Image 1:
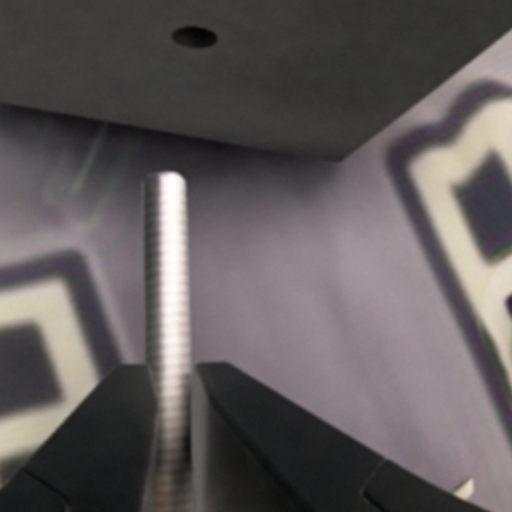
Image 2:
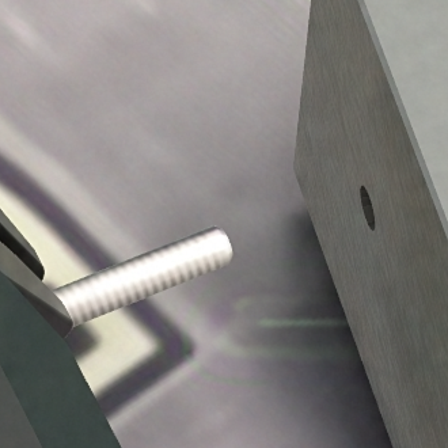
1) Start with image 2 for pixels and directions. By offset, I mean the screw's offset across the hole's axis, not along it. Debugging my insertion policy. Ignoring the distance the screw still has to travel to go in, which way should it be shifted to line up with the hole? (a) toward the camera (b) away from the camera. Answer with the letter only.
a
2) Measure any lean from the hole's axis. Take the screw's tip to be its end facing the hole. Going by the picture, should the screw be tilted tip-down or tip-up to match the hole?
tip-down
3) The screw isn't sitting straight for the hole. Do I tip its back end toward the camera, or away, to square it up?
Away
